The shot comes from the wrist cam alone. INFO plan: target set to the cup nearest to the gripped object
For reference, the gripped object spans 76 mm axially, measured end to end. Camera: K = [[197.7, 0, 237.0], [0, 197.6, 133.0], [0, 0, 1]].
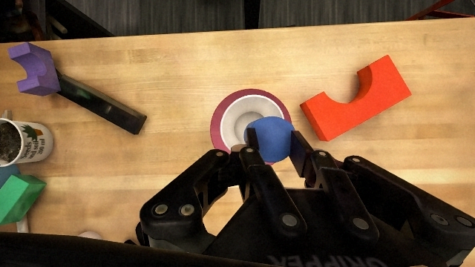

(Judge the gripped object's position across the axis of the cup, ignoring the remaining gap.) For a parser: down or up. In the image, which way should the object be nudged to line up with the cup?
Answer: up

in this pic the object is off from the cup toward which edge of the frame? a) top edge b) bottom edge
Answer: b

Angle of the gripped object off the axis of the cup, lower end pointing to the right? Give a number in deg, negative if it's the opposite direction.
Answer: -5.1

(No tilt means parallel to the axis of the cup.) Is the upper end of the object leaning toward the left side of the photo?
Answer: No

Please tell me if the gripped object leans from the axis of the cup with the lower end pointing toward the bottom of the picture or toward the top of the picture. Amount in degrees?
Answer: 1.6 deg up

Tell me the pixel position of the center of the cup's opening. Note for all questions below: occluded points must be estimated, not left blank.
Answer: x=252, y=126

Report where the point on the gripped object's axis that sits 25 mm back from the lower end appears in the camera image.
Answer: x=263, y=136

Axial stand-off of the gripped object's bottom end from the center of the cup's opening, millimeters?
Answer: Can't tell exactly from nearly end-on: roughly 0 to 14 mm. A side view would help.

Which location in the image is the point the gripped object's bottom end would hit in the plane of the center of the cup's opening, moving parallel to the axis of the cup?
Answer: x=260, y=135
